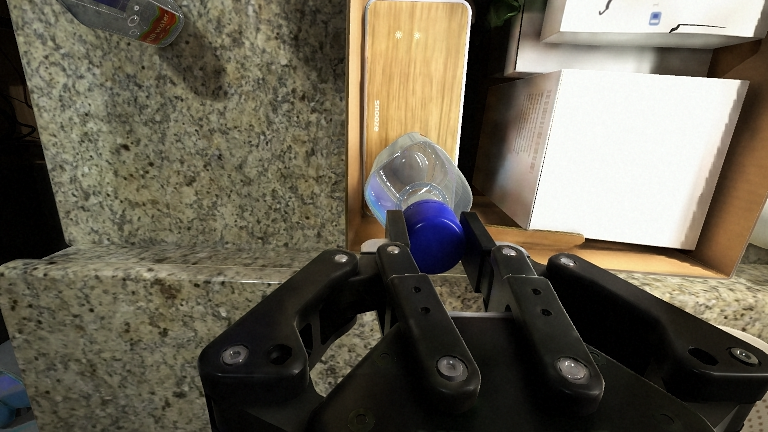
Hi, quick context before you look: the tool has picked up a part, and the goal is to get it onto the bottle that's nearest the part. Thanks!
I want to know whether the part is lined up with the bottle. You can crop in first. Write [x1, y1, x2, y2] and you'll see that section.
[380, 160, 480, 260]
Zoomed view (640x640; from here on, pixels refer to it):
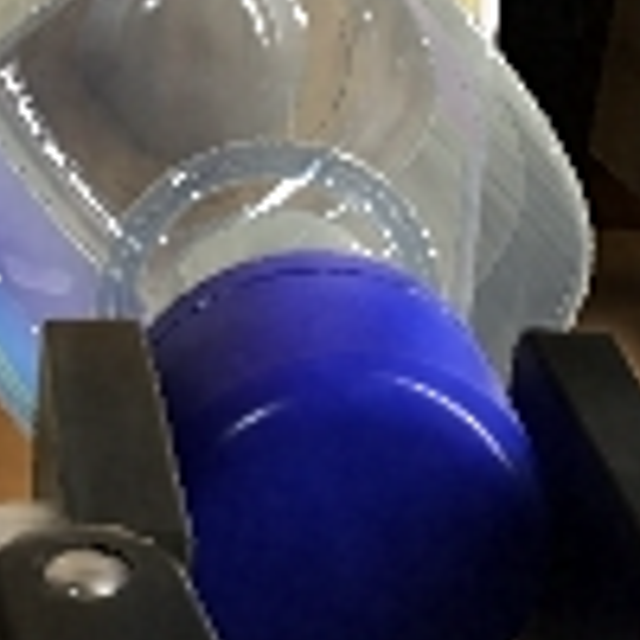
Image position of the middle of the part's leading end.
(299, 432)
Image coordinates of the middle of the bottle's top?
(288, 377)
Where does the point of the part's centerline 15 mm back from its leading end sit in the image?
(331, 522)
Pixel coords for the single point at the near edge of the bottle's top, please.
(246, 236)
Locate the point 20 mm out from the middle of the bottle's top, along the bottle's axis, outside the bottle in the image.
(312, 454)
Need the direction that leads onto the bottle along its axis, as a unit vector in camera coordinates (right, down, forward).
[0.02, -0.28, 0.96]
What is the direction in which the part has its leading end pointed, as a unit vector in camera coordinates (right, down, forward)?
[-0.04, -0.40, 0.91]
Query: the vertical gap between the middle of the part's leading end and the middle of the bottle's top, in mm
14.3 mm
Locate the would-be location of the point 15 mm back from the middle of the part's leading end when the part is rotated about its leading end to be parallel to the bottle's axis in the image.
(318, 498)
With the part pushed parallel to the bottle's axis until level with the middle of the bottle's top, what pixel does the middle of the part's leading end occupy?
(283, 378)
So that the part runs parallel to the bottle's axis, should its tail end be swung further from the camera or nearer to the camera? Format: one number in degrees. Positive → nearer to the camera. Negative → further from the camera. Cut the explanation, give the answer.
+8
